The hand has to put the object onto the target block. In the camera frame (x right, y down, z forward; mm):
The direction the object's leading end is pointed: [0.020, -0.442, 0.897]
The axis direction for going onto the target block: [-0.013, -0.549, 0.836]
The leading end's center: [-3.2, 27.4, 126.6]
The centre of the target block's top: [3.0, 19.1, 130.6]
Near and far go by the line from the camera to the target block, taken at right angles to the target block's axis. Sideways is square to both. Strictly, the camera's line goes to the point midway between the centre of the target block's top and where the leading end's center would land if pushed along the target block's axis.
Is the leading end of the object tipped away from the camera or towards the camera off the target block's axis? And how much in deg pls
7° away
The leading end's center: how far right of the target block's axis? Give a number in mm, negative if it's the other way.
-6.4
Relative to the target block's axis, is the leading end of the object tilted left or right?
right
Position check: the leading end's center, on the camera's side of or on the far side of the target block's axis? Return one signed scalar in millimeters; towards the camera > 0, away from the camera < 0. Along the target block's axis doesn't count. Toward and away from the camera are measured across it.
-4.6
